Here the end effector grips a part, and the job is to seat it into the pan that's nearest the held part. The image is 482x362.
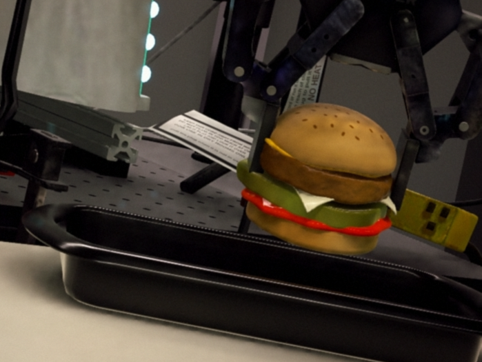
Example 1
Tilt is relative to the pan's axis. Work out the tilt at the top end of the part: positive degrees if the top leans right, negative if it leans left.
+3°

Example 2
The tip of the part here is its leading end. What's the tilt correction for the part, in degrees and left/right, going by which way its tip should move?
3° right

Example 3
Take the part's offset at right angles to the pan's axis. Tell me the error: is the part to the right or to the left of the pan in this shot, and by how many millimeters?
To the right, 15 millimeters

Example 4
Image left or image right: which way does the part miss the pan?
Image right

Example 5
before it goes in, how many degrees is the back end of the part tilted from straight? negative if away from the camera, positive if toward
+10°

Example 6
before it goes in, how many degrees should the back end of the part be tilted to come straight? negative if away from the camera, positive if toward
-10°

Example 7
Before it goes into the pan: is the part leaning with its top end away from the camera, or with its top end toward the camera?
toward
